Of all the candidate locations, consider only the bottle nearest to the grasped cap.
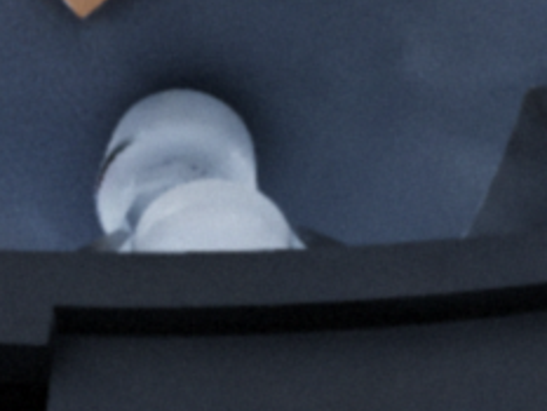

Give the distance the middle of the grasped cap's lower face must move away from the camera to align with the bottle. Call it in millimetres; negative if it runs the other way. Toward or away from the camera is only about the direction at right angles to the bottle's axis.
3.0
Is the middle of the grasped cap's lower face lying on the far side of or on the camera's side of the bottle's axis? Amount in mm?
3.0 mm to the camera's side
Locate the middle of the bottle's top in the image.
(171, 230)
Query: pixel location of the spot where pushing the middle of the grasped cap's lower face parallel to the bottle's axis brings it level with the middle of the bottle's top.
(212, 218)
